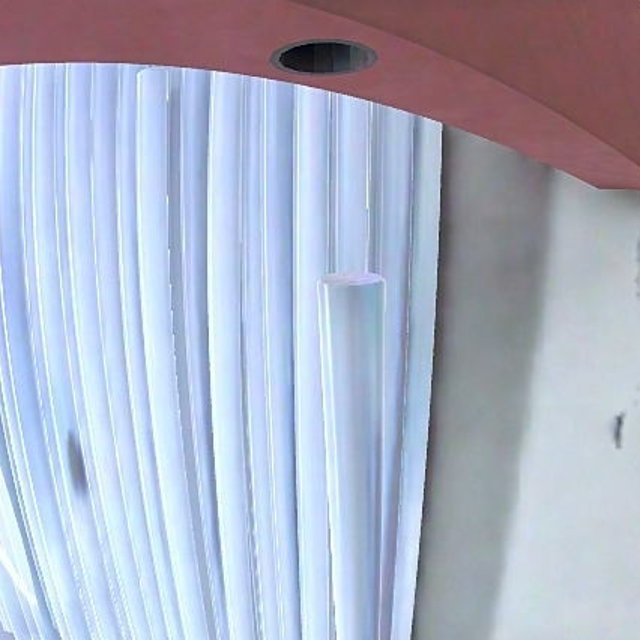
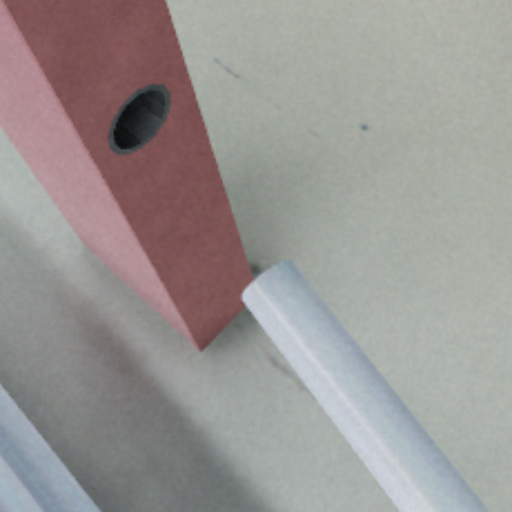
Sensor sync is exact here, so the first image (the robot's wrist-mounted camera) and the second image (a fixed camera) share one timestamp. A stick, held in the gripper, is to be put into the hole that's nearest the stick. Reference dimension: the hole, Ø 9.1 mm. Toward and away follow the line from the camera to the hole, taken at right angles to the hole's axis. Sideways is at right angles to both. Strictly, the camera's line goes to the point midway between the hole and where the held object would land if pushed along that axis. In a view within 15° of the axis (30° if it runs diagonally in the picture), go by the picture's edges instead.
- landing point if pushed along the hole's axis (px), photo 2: (130, 165)
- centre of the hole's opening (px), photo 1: (323, 58)
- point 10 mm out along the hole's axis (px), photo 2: (194, 162)
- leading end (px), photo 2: (265, 278)
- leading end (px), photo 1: (351, 278)
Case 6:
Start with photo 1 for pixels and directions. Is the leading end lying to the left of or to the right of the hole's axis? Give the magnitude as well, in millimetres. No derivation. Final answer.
right, 2.5 mm
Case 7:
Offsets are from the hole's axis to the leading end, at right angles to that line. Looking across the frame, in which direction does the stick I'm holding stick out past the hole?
To the right.
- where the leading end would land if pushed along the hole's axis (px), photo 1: (348, 81)
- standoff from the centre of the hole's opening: 24.7 mm
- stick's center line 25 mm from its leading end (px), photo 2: (399, 453)
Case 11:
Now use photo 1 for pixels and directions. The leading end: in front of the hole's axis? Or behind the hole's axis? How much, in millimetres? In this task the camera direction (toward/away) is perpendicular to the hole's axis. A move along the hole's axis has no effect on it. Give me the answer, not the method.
behind, 7.3 mm
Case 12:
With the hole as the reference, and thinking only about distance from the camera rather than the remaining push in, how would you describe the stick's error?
Further from the camera than the target
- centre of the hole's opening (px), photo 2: (140, 119)
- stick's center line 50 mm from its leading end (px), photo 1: (357, 588)
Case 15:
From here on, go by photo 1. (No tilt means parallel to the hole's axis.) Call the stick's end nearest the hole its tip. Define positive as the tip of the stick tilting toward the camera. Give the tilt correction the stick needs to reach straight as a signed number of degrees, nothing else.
-15
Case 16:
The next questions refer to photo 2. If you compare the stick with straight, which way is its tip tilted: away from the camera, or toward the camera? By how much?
Toward the camera, 7 degrees
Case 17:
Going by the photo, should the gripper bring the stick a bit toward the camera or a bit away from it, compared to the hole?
A bit toward the camera, 5.5 mm.
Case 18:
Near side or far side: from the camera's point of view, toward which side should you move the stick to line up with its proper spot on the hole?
Near side
